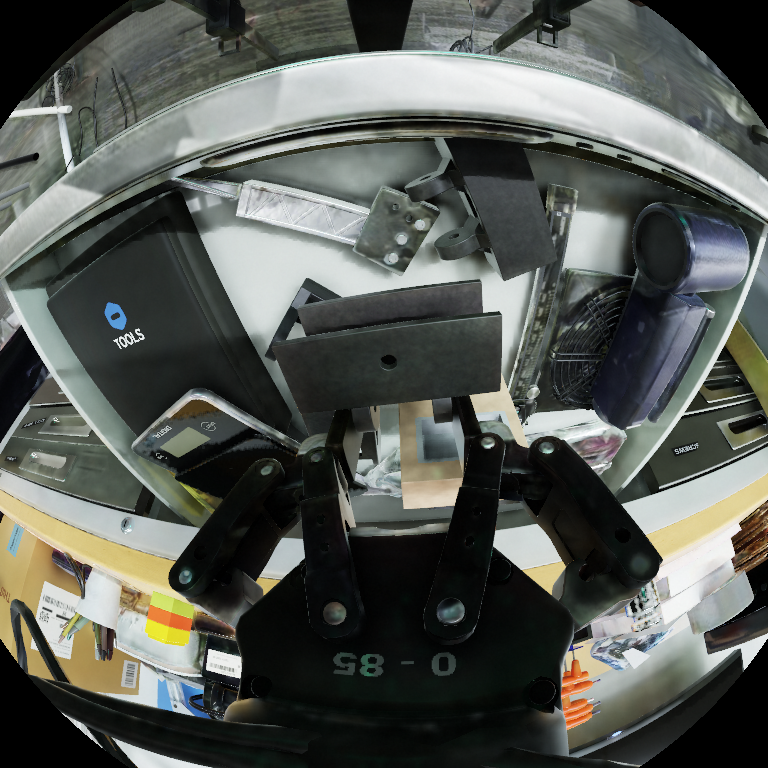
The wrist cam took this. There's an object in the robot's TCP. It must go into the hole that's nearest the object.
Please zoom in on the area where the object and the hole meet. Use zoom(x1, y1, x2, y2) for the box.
zoom(230, 230, 590, 590)
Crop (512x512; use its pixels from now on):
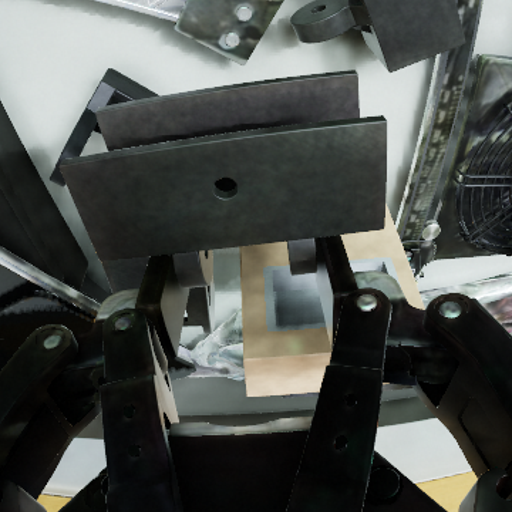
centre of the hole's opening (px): (334, 292)
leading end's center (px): (251, 271)
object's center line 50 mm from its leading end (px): (224, 133)
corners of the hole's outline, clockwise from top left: (271, 269), (384, 260), (401, 315), (276, 326)
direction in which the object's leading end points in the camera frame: [0.18, 0.77, 0.61]
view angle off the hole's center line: 38°
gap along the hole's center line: 18.1 mm
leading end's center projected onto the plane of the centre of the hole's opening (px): (253, 304)
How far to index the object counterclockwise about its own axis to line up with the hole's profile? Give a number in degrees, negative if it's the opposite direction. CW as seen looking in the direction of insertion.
1
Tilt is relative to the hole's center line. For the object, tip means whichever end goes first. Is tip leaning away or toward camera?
toward
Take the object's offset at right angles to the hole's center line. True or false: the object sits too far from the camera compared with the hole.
False
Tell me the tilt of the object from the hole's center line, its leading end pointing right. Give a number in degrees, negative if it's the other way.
5
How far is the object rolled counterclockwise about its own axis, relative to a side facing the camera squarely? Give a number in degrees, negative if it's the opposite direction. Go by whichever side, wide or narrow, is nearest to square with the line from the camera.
-7
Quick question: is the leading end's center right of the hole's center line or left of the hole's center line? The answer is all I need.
left
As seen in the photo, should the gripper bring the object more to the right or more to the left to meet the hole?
It should bring it more to the right.
